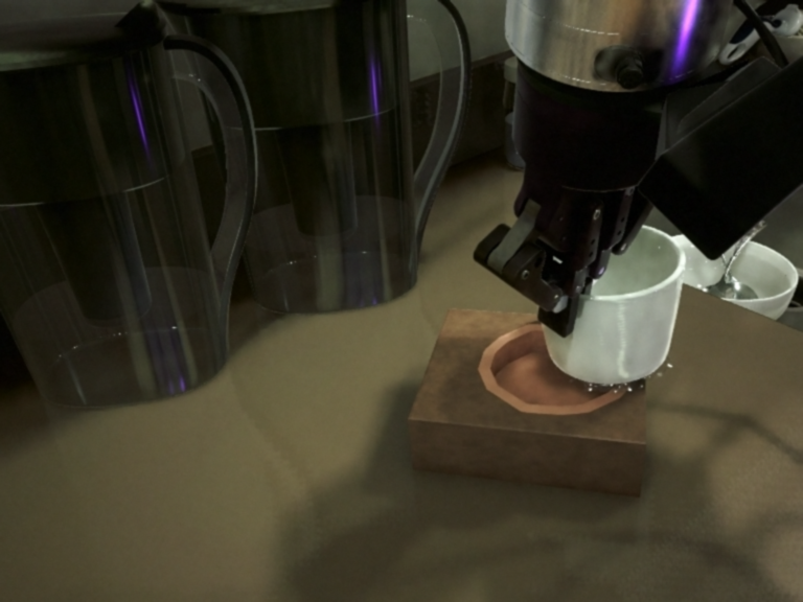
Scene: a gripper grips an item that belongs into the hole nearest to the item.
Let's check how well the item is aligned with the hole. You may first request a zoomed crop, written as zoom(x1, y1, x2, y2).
zoom(373, 160, 803, 590)
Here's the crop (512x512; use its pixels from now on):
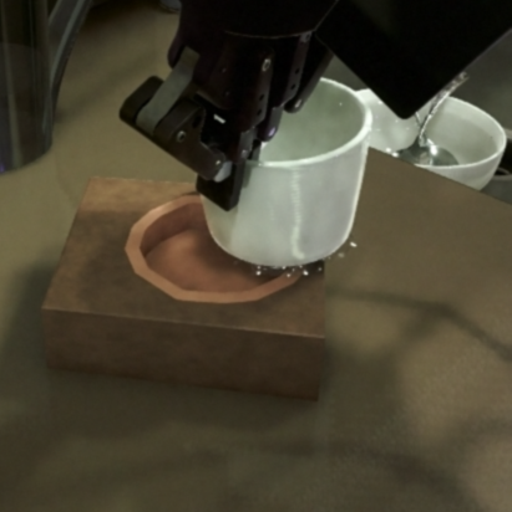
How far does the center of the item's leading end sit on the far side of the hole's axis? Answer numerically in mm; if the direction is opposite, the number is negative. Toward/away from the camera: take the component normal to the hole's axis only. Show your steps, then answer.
Lower end at (277, 228), hole at (214, 244)
Gap along the axis ≈ 6.0 mm
Pushed straight in, it lands at (277, 237)
Its miss has a component of 11.4 px farther from the camera
Scale that way ≈ 1.1 px/mm
Offset = 11.4 / 1.1 = 10.4 mm
So: +10.4
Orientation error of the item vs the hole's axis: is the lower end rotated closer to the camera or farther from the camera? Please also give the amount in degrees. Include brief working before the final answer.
Lower end at (277, 228)
50 mm back along its center line: (276, 150)
If it were straight, that would be at (283, 148)
The difference has a component of 1.5 px closer to the camera
At about 1.01 px/mm, that's 1.5 / 1.01 = 1.5 mm
Its back end leans asin(1.5 / 50) = 2° that way, so its lower end points farther from the camera
So: Farther, 2 deg
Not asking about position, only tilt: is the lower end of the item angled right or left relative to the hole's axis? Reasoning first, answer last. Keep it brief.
Lower end at (277, 228)
50 mm back along its center line: (276, 150)
If it were straight, that would be at (283, 148)
The difference has a component of 7.4 px left
At about 2.04 px/mm, that's 7.4 / 2.04 = 3.6 mm
Its back end leans asin(3.6 / 50) = 4° that way, so its lower end points right
So: Right
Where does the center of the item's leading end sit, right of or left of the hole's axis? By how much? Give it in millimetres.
Right, 32.6 mm
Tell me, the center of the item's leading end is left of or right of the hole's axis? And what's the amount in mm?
Right, 32.6 mm
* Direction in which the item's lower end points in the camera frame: [0.15, 0.83, 0.53]
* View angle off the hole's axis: 53 deg
